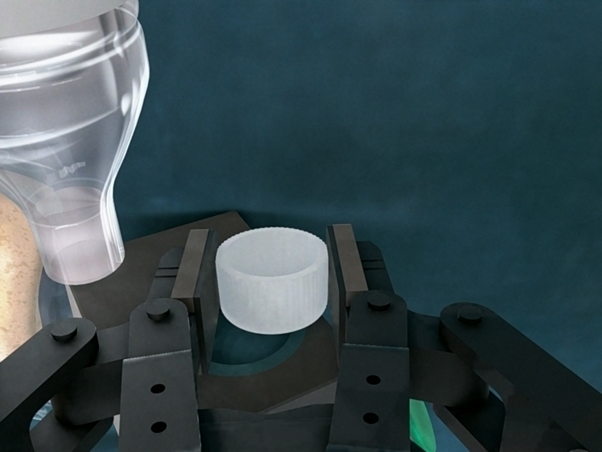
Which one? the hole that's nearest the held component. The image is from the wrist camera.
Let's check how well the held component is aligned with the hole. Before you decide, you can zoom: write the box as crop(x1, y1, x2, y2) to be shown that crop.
crop(50, 82, 420, 452)
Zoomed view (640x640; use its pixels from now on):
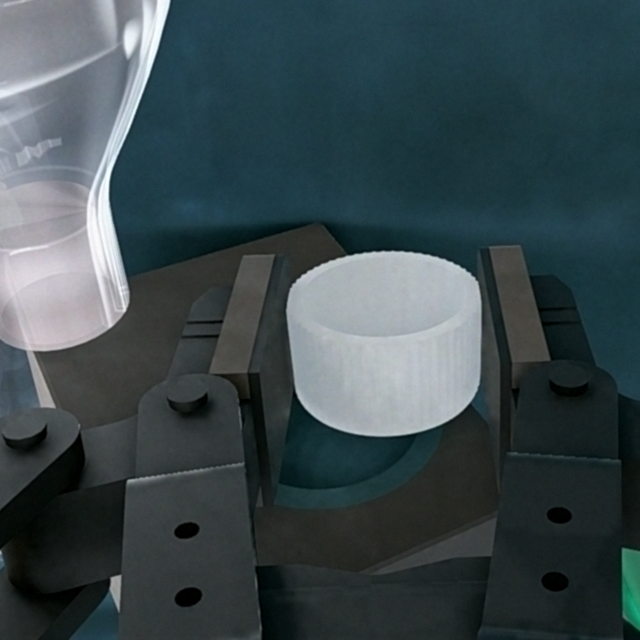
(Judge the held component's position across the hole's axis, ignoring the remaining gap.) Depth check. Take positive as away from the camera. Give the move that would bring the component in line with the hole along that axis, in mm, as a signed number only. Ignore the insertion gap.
+3.2
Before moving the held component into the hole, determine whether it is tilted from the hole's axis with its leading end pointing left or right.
Right
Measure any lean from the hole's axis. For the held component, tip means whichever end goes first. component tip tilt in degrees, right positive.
2
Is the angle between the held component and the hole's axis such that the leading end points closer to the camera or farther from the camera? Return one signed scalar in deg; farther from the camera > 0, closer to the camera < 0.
-10
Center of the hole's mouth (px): (323,414)
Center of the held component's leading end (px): (388,386)
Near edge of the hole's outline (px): (322,489)
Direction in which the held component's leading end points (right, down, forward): [0.02, 0.90, 0.44]
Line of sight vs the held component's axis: 57 degrees
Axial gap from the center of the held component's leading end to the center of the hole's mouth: 9.3 mm
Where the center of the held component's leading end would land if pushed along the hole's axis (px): (388,425)
